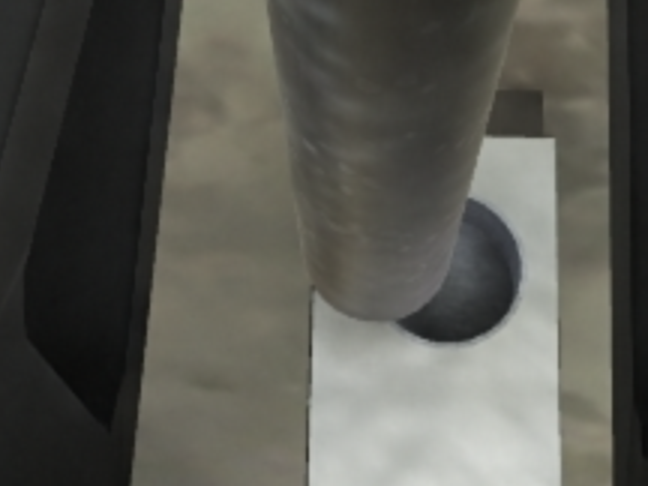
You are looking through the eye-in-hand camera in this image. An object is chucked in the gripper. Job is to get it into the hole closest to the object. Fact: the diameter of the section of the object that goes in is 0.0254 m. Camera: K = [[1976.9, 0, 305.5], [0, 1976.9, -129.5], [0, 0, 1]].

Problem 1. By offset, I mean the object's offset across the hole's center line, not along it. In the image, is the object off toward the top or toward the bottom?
Top
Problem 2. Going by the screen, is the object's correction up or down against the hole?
The correction is down on the screen.
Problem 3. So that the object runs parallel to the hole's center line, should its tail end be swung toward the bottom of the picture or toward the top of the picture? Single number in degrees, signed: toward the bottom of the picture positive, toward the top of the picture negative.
-1.0
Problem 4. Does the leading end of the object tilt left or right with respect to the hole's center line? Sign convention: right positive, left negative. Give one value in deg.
-0.4
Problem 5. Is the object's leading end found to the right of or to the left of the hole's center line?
left
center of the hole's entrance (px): (446, 267)
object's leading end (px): (376, 246)
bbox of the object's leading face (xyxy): [302, 173, 451, 322]
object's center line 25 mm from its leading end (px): (379, 218)
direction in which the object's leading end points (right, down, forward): [0.02, 0.36, 0.93]
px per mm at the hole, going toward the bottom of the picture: 5.7
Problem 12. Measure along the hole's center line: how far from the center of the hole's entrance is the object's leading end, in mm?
Can't tell exactly from nearly end-on: probably 0 to 27 mm. A side view would settle it.
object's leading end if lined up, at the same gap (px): (450, 252)
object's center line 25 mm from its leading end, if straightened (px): (378, 215)
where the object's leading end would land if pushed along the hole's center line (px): (375, 262)
